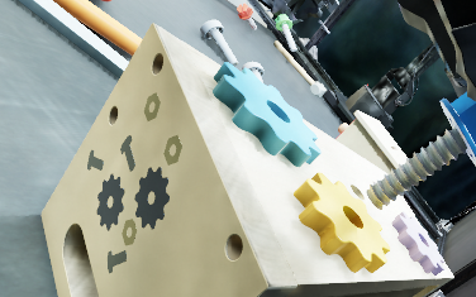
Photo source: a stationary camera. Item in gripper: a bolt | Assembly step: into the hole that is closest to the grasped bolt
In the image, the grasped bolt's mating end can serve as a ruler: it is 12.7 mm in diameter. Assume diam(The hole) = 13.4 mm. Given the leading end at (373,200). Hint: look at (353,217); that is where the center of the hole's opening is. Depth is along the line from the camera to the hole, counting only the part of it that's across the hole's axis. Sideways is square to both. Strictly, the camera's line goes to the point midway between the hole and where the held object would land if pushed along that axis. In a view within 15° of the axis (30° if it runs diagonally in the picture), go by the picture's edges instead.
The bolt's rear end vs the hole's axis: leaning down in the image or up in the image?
down
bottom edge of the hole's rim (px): (363,227)
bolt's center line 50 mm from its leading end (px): (468,134)
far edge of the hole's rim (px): (357,213)
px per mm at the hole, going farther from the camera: 0.8
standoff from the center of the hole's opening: 12 mm
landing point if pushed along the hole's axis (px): (354,217)
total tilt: 6°
